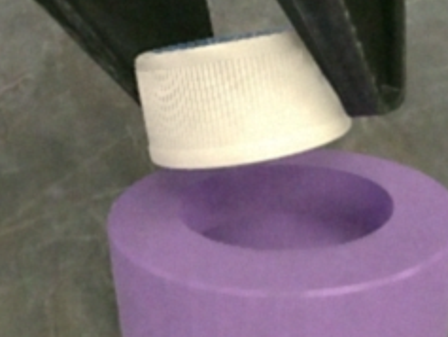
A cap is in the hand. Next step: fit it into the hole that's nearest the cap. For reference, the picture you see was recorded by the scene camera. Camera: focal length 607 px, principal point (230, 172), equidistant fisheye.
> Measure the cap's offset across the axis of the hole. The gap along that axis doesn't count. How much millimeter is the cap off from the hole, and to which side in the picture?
5.0 mm to the left

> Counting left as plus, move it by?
-5.0 mm

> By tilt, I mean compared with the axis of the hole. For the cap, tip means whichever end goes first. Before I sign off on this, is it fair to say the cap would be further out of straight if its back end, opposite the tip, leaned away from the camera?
Yes

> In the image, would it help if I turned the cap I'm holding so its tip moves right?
No

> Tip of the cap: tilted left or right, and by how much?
Right by 8.0°

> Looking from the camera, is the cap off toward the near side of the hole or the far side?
Far side
